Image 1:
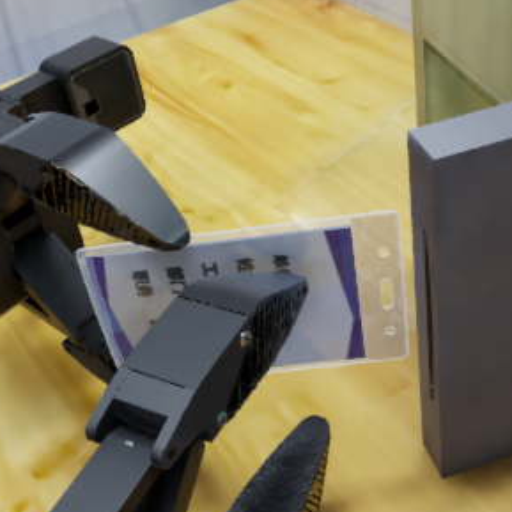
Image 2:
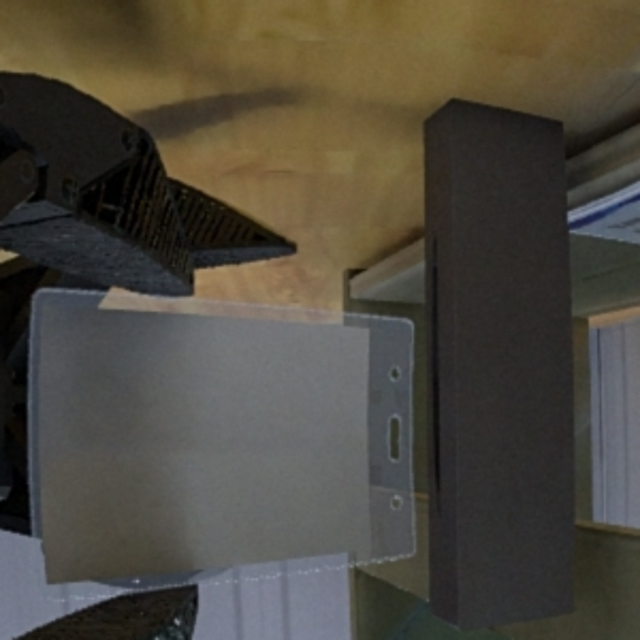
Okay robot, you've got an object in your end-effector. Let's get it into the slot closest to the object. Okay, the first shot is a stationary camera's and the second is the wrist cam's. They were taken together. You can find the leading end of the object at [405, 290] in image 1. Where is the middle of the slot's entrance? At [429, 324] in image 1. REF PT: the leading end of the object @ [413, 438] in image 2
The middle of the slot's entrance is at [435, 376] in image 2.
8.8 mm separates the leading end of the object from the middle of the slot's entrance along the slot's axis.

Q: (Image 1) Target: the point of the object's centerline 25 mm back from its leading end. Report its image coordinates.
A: [339, 297]
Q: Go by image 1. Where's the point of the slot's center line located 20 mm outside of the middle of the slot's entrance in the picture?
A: [382, 339]
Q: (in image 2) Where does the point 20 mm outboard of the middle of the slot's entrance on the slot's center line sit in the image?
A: [377, 375]
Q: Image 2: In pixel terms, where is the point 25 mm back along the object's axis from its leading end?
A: [348, 439]
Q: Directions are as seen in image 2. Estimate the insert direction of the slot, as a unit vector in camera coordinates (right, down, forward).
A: [0.90, -0.02, 0.43]
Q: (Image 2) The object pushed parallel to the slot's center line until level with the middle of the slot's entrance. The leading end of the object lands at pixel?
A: [438, 437]
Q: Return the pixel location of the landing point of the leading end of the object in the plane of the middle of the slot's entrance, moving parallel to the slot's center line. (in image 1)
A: [426, 283]
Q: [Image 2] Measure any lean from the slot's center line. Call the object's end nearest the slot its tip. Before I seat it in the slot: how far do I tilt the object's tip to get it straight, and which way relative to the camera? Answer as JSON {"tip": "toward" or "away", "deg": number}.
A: {"tip": "toward", "deg": 16}
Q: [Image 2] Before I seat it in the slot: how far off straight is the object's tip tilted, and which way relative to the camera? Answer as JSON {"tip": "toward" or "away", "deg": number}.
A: {"tip": "away", "deg": 16}
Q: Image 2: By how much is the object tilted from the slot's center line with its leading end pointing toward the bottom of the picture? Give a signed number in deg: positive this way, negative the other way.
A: 1
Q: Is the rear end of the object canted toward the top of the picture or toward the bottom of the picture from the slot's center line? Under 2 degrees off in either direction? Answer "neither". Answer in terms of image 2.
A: neither
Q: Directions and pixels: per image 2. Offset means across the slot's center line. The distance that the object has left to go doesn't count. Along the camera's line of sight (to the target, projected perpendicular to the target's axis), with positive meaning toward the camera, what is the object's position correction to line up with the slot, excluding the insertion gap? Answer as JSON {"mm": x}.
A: {"mm": -2.4}
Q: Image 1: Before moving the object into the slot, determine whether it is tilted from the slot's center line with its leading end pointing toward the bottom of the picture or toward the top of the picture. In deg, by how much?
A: down, 11 degrees
